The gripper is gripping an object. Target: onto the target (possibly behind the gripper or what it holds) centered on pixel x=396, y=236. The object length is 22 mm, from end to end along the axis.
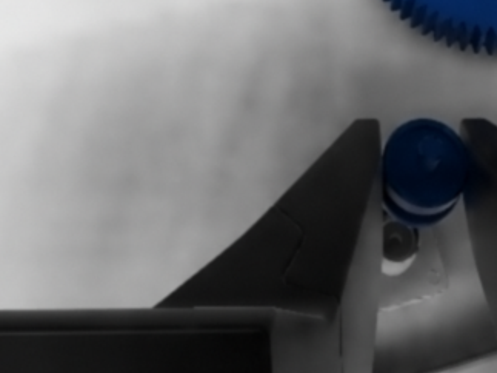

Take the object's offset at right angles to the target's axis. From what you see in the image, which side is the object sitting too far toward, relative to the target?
The right
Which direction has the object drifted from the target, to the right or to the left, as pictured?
It has drifted to the right.
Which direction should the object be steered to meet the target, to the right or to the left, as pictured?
It should be steered to the left.
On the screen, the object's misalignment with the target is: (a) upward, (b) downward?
(a) upward
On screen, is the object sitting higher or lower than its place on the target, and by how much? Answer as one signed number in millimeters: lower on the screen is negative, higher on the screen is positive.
+8.3 mm
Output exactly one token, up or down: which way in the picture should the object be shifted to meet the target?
down
